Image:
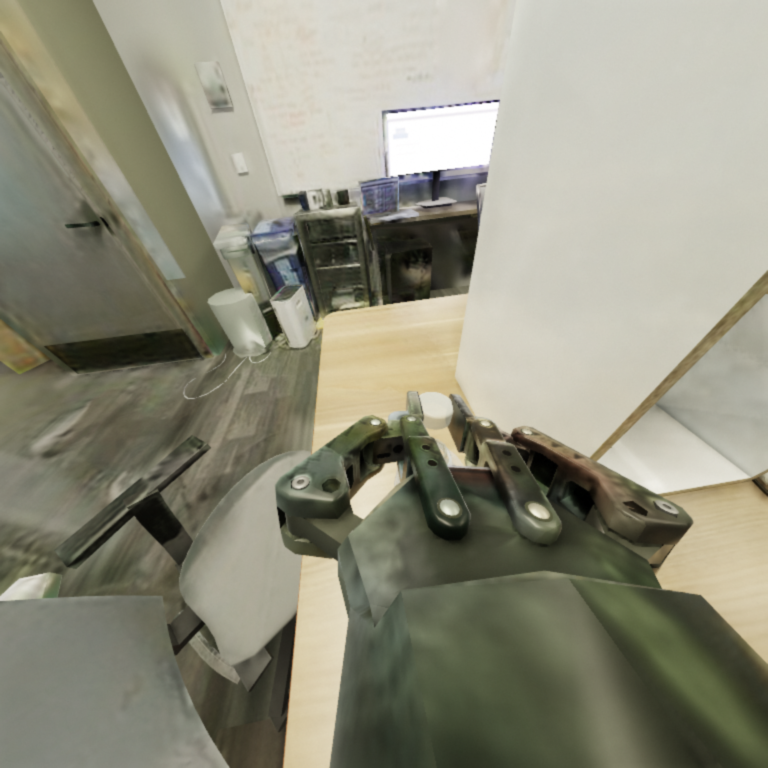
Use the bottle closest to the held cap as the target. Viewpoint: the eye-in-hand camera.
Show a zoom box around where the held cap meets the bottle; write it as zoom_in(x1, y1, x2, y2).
zoom_in(400, 390, 500, 490)
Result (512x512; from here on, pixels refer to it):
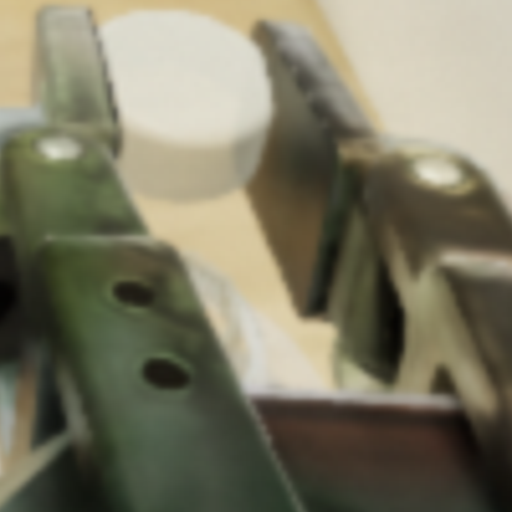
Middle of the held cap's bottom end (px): (165,130)
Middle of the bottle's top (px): (174,302)
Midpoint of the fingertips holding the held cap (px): (162,73)
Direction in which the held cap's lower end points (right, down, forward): [-0.04, 0.78, 0.62]
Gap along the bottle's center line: 36 mm
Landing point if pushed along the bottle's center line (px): (151,280)
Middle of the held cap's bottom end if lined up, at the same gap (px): (193,152)
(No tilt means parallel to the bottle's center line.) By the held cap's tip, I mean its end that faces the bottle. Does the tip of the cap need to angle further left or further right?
Further right
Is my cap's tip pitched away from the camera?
No.
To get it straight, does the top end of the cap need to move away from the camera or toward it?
Toward
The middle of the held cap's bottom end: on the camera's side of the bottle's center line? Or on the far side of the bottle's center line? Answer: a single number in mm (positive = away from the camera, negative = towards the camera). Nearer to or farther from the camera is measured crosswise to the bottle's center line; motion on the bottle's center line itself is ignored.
3
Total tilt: 8.0°
